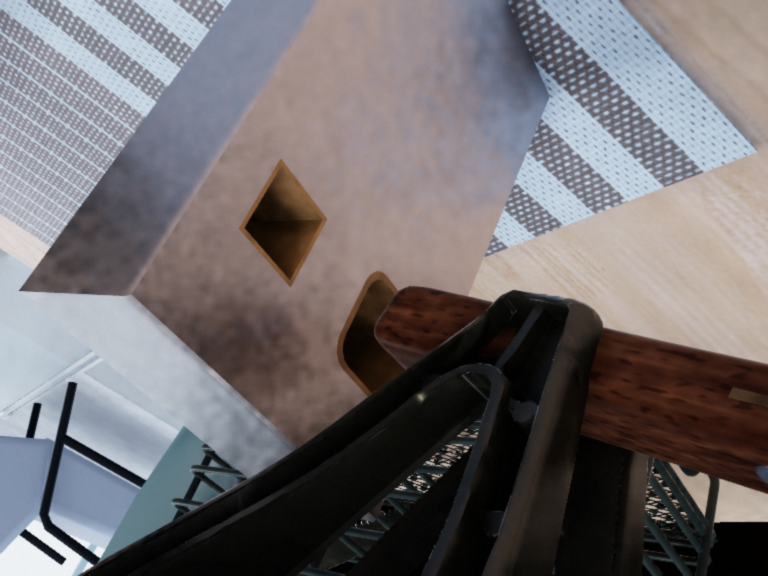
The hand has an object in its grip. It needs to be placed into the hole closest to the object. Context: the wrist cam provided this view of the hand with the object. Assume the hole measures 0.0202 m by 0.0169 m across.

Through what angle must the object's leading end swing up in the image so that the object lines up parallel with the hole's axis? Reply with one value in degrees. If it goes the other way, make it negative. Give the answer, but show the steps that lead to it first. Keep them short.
Leading end at [408, 331]
50 mm back along its center line: [691, 410]
If it were straight, that would be at [743, 353]
The difference has a component of 58.2 px down in the image
At about 8.58 px/mm, that's 58.2 / 8.58 = 6.8 mm
Its back end leans asin(6.8 / 50) = 8° that way, so its leading end points up in the image
Final answer: -8
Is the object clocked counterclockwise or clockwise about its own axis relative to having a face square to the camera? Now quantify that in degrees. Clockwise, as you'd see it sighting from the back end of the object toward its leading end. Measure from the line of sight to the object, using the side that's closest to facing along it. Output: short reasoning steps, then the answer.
Across its leading end, its midline runs from [390, 358] to [425, 306]
Square to the camera, that would run from [399, 363] to [416, 300]
So it's rolled about 24° clockwise
Final answer: Clockwise, 24 deg
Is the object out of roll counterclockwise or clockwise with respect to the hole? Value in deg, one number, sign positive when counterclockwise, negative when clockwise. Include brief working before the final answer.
Across its leading end, its midline runs from [390, 358] to [425, 306]
Matched to the hole, that would run from [390, 357] to [425, 306]
So it's rolled about 1° counterclockwise
Final answer: +1
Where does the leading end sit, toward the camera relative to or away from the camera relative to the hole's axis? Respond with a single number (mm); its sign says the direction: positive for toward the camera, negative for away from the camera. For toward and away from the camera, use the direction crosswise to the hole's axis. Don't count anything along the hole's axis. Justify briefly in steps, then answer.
Leading end at [408, 331], hole at [385, 345]
Gap along the axis ≈ 10.1 mm
Pushed straight in, it lands at [357, 328]
Its miss has a component of 28.8 px toward the camera
Scale that way ≈ 3.57 px/mm
Offset = 28.8 / 3.57 = 8.1 mm
Final answer: +8.1
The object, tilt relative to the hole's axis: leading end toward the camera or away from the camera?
Away
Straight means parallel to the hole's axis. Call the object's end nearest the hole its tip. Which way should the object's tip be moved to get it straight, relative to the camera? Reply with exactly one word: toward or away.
toward
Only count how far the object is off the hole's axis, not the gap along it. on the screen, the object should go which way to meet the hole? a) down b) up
a
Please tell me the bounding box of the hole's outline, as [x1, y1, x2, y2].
[336, 270, 427, 417]
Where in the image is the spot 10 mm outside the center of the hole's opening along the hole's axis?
[434, 349]
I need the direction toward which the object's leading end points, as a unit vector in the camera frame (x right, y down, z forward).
[-0.61, -0.13, 0.78]
